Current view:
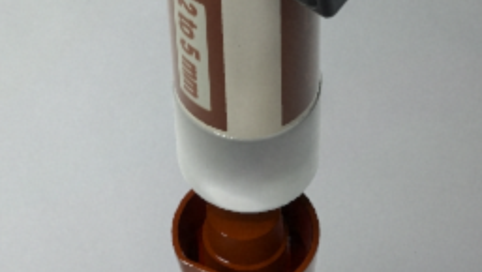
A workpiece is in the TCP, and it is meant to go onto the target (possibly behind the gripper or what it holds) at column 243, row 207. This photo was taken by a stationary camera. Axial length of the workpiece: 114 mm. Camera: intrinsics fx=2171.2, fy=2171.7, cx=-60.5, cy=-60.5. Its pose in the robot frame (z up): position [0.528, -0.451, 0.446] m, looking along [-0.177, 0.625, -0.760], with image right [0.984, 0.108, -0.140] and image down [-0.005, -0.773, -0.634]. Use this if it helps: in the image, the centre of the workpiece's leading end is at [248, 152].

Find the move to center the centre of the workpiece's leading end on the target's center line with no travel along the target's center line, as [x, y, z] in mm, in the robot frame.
[-0.6, -6.2, 0.0]
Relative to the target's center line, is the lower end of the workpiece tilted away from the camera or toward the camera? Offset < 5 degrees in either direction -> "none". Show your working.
If it were straight, the workpiece would be seen about 34° from end-on
It's seen about 33° from end-on
Its rear end leans 34 - 33 = 1° toward the camera, so its lower end points away from the camera
So: none
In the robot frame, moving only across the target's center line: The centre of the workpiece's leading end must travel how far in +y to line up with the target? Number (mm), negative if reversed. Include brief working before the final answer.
Move right ≈ -1.0 mm, along [1.00, 0.07, 0.00]
Move away from the camera ≈ -6.2 mm, along [-0.07, 1.00, 0.00]
y: -1.0 × 0.07 + -6.2 × 1.0 = -6.3 mm
So: -6.3
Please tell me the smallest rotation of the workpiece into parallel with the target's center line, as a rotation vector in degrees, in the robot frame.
[-1, -1, 0]
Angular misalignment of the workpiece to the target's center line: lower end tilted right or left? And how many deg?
Left, 1 degree
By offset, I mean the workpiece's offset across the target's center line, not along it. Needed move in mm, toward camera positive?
6.2 mm
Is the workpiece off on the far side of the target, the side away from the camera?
Yes
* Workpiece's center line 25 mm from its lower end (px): [244, 35]
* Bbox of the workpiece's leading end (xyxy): [177, 94, 321, 213]
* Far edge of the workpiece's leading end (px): [245, 94]
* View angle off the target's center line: 32 degrees
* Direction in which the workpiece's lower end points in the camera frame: [0.13, 0.62, 0.77]
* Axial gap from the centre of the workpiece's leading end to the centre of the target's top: 3.0 mm
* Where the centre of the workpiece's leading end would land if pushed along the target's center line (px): [249, 166]
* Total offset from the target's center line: 6.3 mm
